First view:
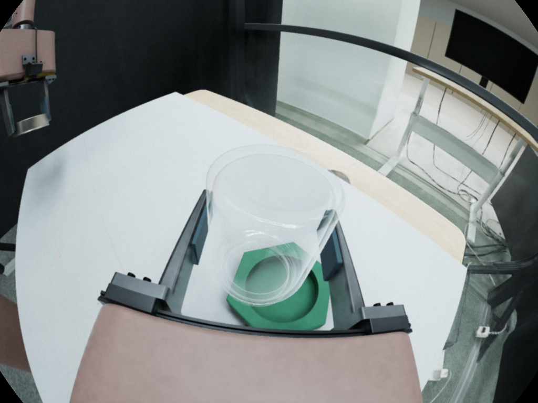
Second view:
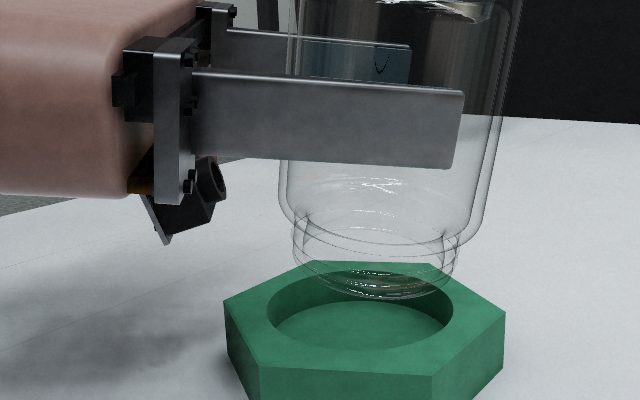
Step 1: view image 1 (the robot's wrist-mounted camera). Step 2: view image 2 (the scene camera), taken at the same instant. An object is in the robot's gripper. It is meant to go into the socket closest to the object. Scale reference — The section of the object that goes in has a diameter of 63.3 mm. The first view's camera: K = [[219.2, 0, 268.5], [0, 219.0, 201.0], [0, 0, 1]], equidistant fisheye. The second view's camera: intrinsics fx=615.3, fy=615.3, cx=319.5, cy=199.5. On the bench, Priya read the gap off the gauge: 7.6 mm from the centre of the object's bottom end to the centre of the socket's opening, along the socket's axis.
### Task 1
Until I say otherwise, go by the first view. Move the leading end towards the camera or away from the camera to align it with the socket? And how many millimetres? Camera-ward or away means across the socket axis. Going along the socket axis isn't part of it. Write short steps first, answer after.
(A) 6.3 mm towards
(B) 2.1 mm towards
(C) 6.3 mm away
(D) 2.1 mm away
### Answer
The first view: leading end at (256, 274), socket at (282, 287)
The second view: leading end at (371, 259), socket at (358, 304)
Let g be the gap along the axis, d the offset away from the first view's camera, and s the offset to the right in the first view
s ≈ -23.3 mm
In the first view it looks 4.8 mm out along the axis: 0.36 g + 0.92 d + 0.16 s = 4.8
In the second view it looks 16.8 mm out along the axis: 0.91 g + 0.02 d - 0.42 s = 16.8
Solving: g = 7.6 mm, d = 6.3 mm
Answer: A

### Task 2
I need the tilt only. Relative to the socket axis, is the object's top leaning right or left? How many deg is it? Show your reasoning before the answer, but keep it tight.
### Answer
Leading end at (256, 274)
50 mm back along its center line: (264, 238)
If it were straight, that would be at (255, 244)
The difference has a component of 8.1 px right
At about 1.49 px/mm, that's 8.1 / 1.49 = 5.4 mm
Its top leans asin(5.4 / 50) = 6° that way, so its leading end points left
Answer: right, 6 degrees

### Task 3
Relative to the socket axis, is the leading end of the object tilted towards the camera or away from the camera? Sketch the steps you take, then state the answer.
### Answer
If it were straight, the object would be seen about 24° from end-on
It's seen about 31° from end-on
Its top leans 31 - 24 = 7° away from the camera, so its leading end points towards the camera
Answer: towards

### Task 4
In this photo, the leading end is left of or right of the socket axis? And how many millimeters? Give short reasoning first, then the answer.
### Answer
Leading end at (256, 274), socket at (282, 287)
Gap along the axis ≈ 7.6 mm
Pushed straight in, it lands at (256, 277)
Its miss has a component of 26.6 px left
Scale that way ≈ 1.14 px/mm
Offset = 26.6 / 1.14 = 23.3 mm
Answer: left, 23.3 mm
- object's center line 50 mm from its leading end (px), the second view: (388, 133)
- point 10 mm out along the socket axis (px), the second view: (358, 277)
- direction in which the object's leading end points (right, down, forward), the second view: [-0.09, 0.93, 0.36]
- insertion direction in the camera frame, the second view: [0.04, 0.96, 0.26]
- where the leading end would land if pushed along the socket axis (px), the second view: (371, 278)

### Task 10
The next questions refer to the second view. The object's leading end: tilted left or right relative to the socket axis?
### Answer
left

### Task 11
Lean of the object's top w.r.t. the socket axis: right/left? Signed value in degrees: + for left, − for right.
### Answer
-8
